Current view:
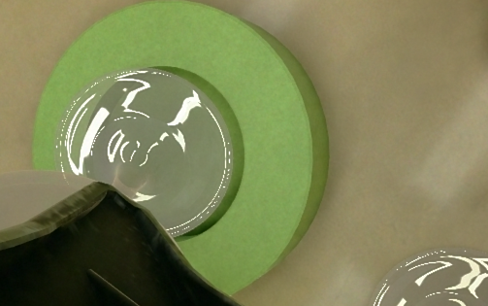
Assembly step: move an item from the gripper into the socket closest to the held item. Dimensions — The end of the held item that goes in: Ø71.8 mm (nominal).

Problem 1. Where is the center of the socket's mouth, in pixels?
x=160, y=154

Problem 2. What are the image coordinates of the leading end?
x=143, y=155

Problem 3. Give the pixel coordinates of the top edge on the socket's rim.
x=149, y=67

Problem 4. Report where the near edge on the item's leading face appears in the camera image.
x=231, y=138

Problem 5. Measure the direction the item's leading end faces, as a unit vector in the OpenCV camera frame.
[0.13, -0.30, 0.95]

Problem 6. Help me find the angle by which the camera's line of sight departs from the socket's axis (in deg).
25

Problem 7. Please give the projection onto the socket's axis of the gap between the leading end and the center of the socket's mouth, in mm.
16.4

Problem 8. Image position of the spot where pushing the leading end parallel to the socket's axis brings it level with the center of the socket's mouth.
x=160, y=153

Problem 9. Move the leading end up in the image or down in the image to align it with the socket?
Down

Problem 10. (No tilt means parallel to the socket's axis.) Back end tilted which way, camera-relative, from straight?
Toward the camera.

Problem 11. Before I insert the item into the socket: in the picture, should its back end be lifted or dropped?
Lifted

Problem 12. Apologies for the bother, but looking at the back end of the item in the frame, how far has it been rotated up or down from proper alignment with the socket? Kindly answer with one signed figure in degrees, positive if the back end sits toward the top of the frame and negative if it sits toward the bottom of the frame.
-16°

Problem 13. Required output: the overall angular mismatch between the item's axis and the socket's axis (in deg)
21
